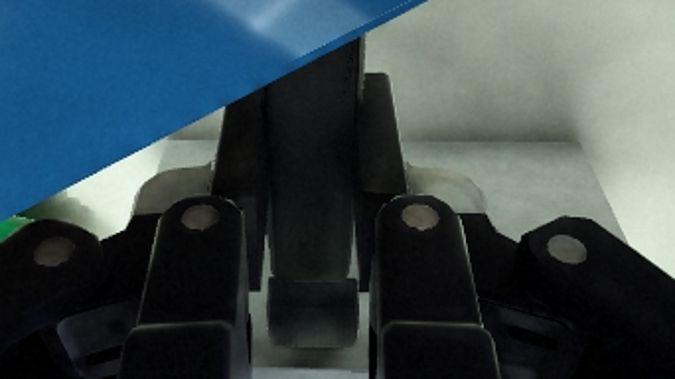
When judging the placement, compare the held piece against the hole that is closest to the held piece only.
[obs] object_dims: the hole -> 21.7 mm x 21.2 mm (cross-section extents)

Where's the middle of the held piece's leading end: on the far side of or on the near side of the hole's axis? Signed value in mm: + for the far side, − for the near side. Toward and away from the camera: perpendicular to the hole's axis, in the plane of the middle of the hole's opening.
6.0
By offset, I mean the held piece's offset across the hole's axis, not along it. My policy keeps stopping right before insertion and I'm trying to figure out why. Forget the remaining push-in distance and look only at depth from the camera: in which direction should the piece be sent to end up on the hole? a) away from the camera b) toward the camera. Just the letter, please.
b
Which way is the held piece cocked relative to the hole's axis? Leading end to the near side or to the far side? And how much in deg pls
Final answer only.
11° to the far side
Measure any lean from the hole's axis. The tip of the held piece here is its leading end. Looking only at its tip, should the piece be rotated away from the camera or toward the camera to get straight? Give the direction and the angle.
Toward the camera, 11°
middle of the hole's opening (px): [312, 310]
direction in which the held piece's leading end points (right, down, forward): [0.01, 0.66, 0.75]
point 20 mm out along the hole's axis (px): [311, 246]
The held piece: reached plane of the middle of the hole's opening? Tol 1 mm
no
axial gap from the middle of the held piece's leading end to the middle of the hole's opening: 13.5 mm
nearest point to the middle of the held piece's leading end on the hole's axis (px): [311, 268]
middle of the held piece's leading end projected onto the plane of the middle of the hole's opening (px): [309, 291]
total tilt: 11°
